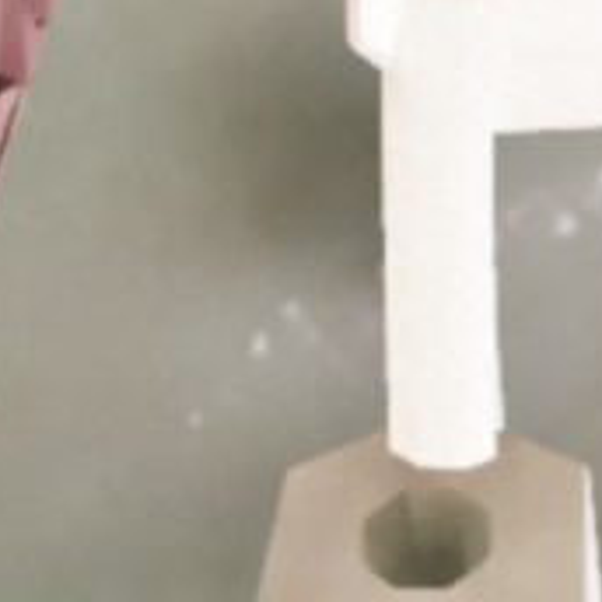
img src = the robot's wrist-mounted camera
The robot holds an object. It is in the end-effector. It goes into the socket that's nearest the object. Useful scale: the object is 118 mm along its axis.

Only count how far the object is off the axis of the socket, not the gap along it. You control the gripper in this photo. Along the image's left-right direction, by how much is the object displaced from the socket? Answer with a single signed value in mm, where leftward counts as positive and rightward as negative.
-1.7 mm
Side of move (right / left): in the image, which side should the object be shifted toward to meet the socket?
Left
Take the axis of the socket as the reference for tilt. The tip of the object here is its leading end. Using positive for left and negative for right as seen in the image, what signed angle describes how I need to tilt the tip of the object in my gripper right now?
-8°
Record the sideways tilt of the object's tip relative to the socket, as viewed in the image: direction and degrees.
Left, 8°
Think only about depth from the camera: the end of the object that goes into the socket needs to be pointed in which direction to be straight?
Away from the camera
